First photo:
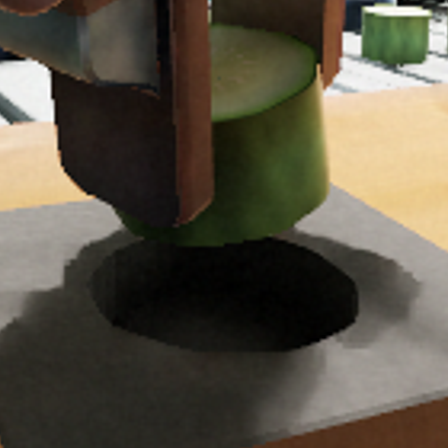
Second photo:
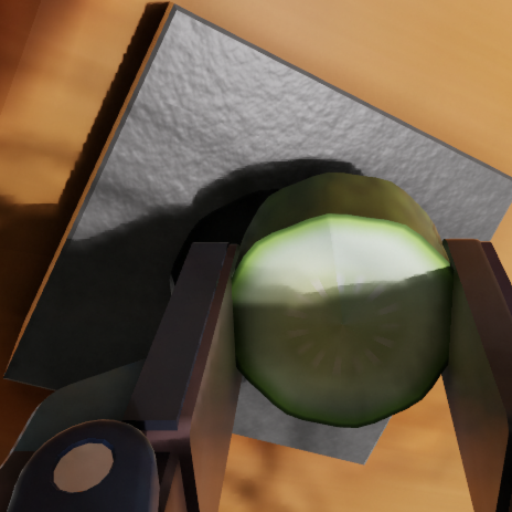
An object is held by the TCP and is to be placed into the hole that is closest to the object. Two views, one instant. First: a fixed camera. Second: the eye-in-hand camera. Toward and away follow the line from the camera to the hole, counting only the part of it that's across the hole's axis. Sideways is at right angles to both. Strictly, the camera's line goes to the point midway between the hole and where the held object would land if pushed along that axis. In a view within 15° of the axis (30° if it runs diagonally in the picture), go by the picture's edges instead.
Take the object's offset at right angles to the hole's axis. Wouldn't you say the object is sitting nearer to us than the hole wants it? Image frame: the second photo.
Yes
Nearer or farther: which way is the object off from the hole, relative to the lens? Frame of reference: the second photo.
Nearer
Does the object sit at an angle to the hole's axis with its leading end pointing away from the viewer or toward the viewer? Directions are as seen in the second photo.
Away
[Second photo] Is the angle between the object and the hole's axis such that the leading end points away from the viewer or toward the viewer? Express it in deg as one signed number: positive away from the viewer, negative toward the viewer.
7
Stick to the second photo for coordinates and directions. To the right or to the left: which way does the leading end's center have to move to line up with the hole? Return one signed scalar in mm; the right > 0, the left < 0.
-12.2
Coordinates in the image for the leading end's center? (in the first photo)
x=220, y=178
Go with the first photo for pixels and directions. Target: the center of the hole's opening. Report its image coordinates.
x=223, y=282
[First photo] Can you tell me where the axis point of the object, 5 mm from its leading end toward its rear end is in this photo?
x=216, y=152
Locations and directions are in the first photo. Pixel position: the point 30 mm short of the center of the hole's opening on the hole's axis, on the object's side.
x=230, y=88
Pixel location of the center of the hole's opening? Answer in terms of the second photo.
x=275, y=283
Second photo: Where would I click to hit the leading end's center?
x=340, y=265
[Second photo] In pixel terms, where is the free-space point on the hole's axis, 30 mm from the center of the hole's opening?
x=315, y=373
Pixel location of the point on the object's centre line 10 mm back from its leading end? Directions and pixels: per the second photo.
x=341, y=292
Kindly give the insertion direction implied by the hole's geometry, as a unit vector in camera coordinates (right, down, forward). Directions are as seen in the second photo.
[-0.27, -0.27, 0.92]
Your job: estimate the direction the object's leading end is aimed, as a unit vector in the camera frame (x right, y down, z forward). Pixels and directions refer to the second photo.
[0.01, -0.28, 0.96]
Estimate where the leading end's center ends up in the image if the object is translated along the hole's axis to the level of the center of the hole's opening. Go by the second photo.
x=322, y=240
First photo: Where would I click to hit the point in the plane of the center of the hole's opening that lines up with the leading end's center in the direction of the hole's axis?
x=217, y=247
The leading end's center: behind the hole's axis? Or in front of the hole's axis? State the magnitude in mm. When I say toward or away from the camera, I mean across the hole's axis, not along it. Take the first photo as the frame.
Behind, 12.5 mm
